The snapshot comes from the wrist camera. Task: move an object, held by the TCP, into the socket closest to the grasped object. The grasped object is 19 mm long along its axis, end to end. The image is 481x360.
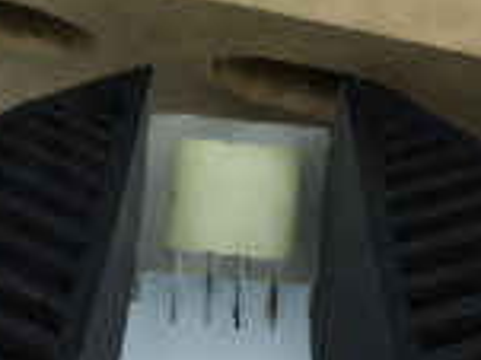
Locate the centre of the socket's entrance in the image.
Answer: (310, 91)
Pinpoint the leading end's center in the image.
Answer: (239, 121)
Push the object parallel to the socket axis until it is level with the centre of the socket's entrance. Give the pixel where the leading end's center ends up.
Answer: (247, 86)
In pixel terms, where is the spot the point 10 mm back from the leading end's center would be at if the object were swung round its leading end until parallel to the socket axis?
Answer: (218, 223)
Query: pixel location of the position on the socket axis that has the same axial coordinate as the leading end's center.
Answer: (303, 127)
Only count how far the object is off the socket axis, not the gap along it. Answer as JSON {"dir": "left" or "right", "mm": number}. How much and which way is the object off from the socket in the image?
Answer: {"dir": "left", "mm": 6.2}
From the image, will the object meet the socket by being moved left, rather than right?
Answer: No
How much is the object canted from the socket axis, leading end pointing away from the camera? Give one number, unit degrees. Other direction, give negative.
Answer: -11
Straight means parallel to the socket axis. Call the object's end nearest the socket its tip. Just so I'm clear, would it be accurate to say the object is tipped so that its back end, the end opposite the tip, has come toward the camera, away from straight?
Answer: No
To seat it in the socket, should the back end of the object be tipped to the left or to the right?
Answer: left
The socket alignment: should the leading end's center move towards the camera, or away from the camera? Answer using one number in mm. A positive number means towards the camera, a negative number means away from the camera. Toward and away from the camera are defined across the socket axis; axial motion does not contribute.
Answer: 3.0
